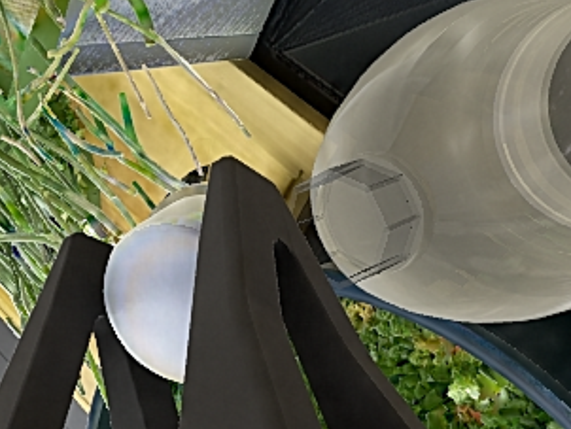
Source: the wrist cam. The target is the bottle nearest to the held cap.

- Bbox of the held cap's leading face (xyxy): [141, 182, 307, 350]
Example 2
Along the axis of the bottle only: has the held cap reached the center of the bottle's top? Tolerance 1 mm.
No
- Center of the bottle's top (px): [333, 230]
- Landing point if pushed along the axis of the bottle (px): [319, 230]
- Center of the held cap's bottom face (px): [221, 269]
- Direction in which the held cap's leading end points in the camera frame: [0.40, -0.34, 0.85]
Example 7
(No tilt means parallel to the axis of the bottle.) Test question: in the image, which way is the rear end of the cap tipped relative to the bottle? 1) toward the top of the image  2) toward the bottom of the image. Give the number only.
2
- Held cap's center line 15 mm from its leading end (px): [186, 300]
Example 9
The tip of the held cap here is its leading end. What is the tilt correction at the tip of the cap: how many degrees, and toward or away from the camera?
12° toward the camera
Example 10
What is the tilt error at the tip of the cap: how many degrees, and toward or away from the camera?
12° away from the camera
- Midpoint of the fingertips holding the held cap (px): [165, 209]
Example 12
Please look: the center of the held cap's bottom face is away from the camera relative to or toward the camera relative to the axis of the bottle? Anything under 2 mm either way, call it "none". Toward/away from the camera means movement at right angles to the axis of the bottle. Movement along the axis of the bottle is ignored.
Away
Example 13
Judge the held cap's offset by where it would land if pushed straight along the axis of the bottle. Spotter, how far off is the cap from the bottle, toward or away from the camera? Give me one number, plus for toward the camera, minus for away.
-3 mm
